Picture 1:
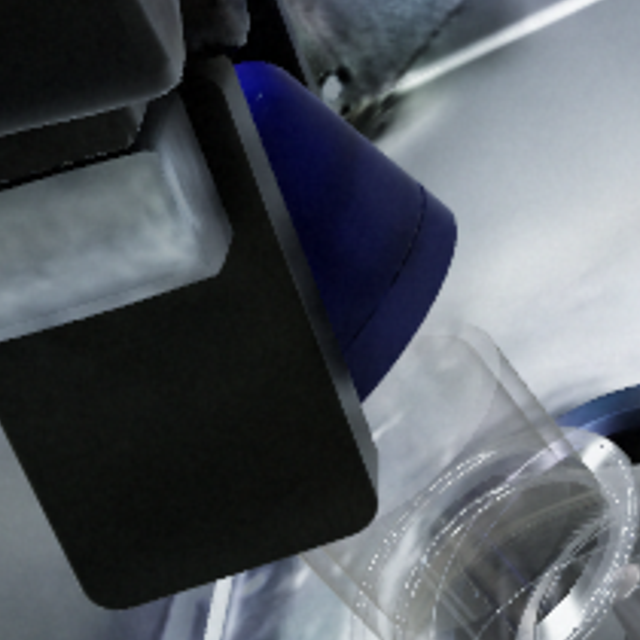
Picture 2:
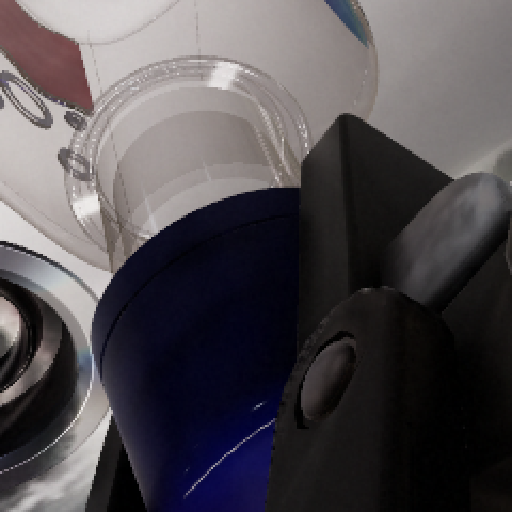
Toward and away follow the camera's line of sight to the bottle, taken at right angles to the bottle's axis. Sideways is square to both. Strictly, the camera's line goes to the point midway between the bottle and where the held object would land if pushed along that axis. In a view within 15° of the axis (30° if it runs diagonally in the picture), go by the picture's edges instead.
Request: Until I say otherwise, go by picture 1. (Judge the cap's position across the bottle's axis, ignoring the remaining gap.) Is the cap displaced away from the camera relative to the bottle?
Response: No
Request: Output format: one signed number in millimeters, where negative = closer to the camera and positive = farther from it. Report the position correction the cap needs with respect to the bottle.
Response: 2.1
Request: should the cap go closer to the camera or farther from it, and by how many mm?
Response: farther from the camera, 2.1 mm
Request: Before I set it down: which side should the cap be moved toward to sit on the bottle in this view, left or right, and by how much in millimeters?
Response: Left, 1.0 millimeters
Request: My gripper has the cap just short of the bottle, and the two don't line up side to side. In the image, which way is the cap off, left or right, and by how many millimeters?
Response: Right, 1.0 mm
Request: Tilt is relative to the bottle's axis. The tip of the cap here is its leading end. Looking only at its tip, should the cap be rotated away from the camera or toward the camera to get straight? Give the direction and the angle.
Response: Away from the camera, 9.6°
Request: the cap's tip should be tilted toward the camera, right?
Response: no
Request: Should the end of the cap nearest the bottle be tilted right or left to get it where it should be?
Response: left
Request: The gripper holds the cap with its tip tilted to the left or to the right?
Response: The tip is tilted to the right.
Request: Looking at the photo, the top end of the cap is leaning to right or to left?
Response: left
